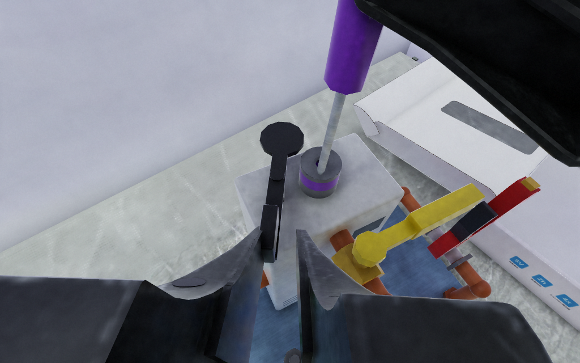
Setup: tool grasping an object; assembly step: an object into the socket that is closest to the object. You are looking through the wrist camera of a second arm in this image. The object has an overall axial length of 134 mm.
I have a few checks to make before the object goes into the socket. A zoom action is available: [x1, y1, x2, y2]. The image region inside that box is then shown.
[270, 110, 370, 210]
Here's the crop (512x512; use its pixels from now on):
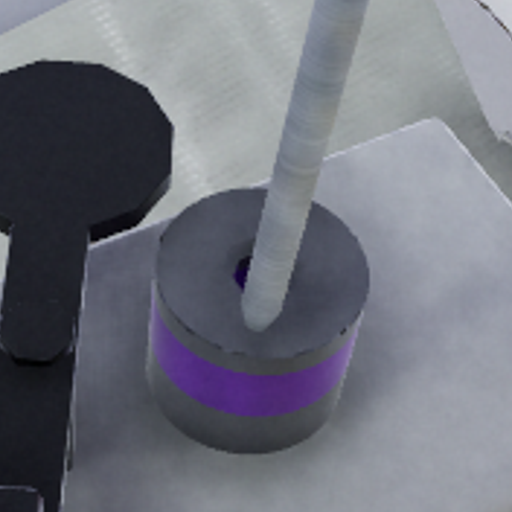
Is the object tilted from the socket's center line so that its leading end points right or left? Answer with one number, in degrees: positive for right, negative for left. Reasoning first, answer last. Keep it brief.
Leading end at (256, 323)
50 mm back along its center line: (333, 31)
If it were straight, that would be at (309, 25)
The difference has a component of 24.4 px right
At about 10.39 px/mm, that's 24.4 / 10.39 = 2.3 mm
Its tail end leans asin(2.3 / 50) = 3° that way, so its leading end points left
Answer: -3
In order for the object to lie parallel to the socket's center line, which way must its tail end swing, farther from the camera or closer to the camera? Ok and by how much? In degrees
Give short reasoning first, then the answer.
If it were straight, the object would be seen about 36° from end-on
It's seen about 36° from end-on
Its tail end leans 36 - 36 = 0°
Answer: 0°
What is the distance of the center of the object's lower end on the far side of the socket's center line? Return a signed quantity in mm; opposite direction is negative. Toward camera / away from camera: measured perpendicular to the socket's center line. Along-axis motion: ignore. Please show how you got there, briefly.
Leading end at (256, 323), socket at (262, 268)
Gap along the axis ≈ 0.9 mm
Pushed straight in, it lands at (255, 327)
Its miss has a component of 59.4 px closer to the camera
Scale that way ≈ 6.27 px/mm
Offset = 59.4 / 6.27 = 9.5 mm
Answer: -9.5
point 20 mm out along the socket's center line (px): (280, 165)
